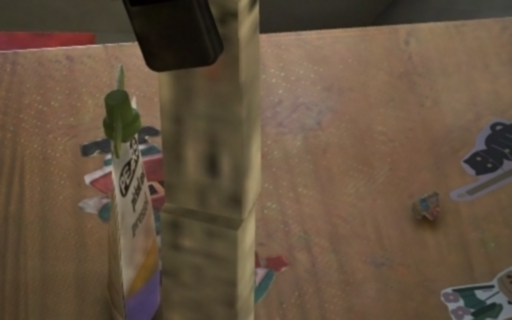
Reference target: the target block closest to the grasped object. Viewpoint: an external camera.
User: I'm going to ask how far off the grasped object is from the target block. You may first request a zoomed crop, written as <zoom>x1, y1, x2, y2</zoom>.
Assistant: <zoom>60, 10, 330, 280</zoom>
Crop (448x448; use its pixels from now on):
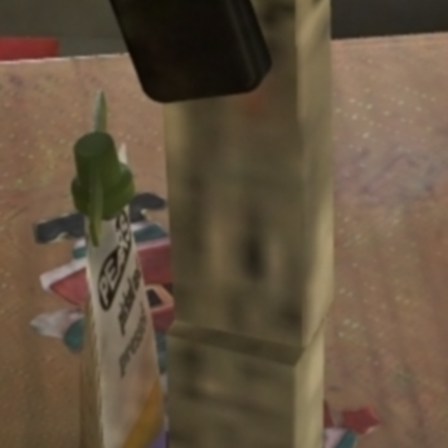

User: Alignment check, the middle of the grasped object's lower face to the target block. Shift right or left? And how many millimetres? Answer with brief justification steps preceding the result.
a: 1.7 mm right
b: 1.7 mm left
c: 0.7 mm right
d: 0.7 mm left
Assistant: Leading end at (254, 310), target block at (245, 324)
Gap along the axis ≈ 3.2 mm
Pushed straight on, it lands at (254, 324)
Its miss has a component of 9.7 px right
Scale that way ≈ 5.64 px/mm
Offset = 9.7 / 5.64 = 1.7 mm
Final answer: b

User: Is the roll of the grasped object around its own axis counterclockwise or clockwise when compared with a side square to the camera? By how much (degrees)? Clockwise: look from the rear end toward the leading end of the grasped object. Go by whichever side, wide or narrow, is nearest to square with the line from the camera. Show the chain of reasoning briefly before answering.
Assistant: Across its leading end, its midline runs from (188, 296) to (321, 324)
Square to the camera, that would run from (183, 313) to (325, 306)
So it's rolled about 22° clockwise
Final answer: clockwise, 22 degrees

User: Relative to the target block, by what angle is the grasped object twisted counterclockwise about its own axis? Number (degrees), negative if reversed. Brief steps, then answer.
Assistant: Across its leading end, its midline runs from (188, 296) to (321, 324)
Matched to the target block, that would run from (189, 295) to (320, 325)
So it's rolled about 1° counterclockwise
Final answer: +1

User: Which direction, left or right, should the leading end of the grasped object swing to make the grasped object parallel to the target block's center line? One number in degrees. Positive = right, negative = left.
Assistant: -1

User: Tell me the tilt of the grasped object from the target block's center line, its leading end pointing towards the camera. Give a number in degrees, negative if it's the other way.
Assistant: 0

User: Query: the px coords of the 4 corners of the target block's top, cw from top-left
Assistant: (196, 283), (326, 315), (295, 366), (163, 334)

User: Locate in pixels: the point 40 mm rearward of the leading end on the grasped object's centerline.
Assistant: (245, 126)

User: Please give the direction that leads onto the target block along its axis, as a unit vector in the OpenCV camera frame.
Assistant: [0.00, 0.78, 0.62]

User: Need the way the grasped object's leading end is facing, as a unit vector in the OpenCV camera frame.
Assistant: [0.02, 0.79, 0.61]

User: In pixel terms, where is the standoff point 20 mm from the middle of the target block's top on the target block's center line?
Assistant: (243, 235)

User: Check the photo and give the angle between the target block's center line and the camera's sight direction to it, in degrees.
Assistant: 50 degrees

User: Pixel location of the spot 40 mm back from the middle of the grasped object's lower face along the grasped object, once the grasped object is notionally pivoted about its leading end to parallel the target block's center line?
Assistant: (251, 127)
